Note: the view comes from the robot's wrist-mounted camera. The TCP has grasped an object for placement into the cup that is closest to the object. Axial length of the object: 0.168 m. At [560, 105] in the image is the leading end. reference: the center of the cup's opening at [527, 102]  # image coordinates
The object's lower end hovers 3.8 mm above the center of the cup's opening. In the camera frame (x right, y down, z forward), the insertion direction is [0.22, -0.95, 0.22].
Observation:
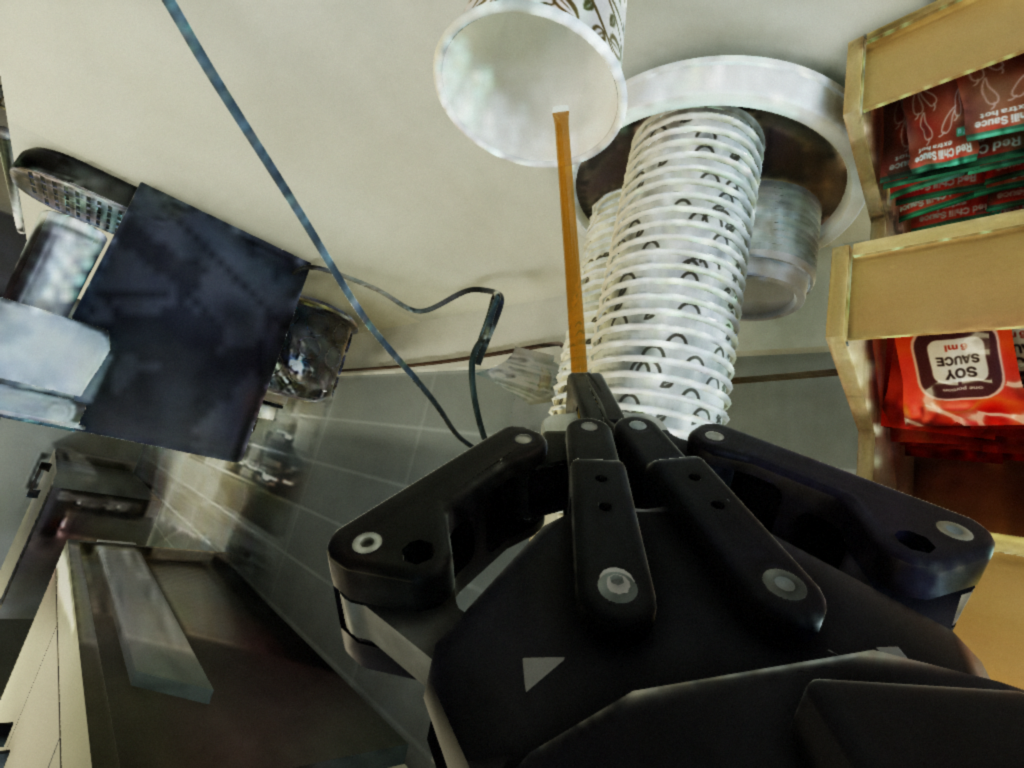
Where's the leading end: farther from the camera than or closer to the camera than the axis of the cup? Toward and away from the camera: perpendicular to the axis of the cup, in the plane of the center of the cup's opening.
Closer

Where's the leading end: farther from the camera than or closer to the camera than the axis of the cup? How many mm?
8 mm closer

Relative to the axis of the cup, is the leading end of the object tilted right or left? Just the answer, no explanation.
Left

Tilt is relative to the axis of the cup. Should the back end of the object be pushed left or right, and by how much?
Left, 14°

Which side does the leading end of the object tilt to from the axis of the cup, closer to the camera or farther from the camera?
Farther

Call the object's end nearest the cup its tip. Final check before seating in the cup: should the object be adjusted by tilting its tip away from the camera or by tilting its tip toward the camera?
It should be adjusted by tilting its tip 5° toward the camera.

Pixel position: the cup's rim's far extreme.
[515, 160]

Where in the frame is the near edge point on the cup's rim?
[545, 18]

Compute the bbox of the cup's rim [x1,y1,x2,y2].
[439, 14, 618, 164]

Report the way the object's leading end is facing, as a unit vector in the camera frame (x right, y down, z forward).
[-0.03, -0.96, 0.28]

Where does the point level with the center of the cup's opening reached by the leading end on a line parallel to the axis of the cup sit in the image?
[561, 98]
